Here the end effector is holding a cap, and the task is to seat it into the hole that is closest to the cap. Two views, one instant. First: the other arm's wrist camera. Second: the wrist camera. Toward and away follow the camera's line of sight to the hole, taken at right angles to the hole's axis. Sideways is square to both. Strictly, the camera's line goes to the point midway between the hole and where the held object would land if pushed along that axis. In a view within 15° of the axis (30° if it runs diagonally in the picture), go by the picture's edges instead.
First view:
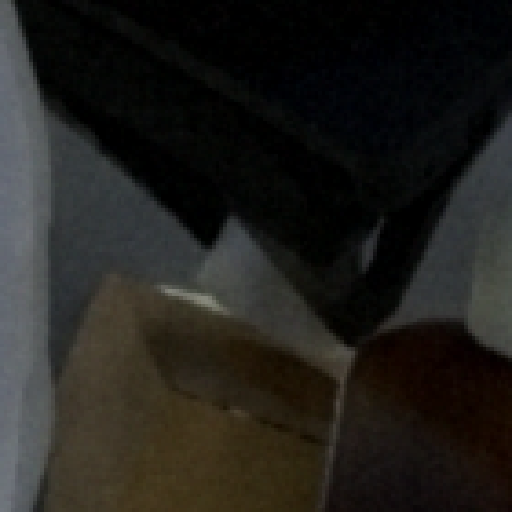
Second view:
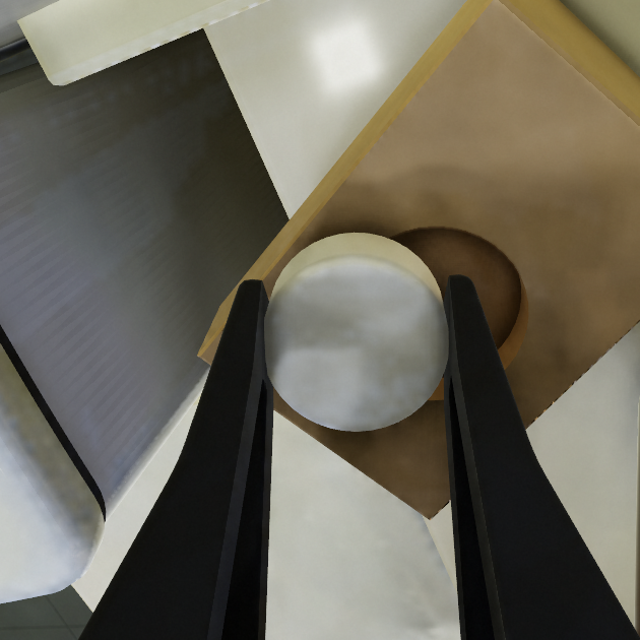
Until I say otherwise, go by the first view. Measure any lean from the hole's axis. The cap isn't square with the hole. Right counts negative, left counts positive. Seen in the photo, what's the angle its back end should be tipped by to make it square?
3°
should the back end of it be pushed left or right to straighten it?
left
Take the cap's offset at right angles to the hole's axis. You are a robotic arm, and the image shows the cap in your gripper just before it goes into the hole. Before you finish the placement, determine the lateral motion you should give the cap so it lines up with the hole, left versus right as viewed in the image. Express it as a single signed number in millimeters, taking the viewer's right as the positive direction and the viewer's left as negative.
+11 mm
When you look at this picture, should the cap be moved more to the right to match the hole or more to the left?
right
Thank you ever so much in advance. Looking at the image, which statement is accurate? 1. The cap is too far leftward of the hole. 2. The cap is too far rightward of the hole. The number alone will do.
1
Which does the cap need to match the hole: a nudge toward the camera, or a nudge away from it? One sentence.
It needs a nudge toward the camera.
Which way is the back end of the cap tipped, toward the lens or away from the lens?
Away from the lens
